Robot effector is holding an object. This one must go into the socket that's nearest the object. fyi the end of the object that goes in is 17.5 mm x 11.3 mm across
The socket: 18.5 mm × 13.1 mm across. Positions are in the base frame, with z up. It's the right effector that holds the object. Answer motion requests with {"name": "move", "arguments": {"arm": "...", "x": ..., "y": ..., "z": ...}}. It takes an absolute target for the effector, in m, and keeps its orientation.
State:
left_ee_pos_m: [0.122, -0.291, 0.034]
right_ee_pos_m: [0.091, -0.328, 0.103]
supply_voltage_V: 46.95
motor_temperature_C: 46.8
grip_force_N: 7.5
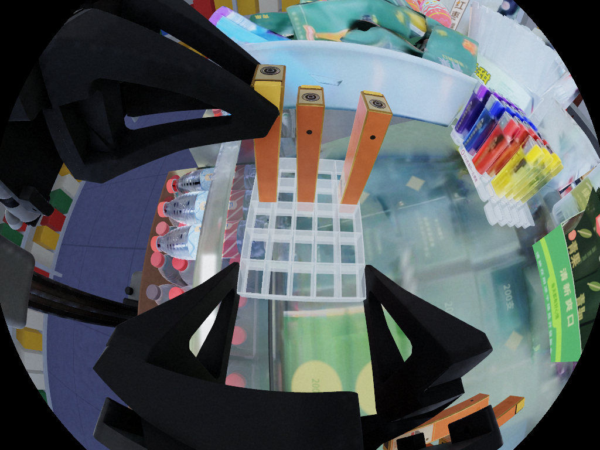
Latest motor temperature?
46.8 C
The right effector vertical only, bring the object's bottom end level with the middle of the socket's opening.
{"name": "move", "arguments": {"arm": "right", "x": 0.091, "y": -0.328, "z": 0.102}}
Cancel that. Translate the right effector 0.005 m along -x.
{"name": "move", "arguments": {"arm": "right", "x": 0.086, "y": -0.328, "z": 0.103}}
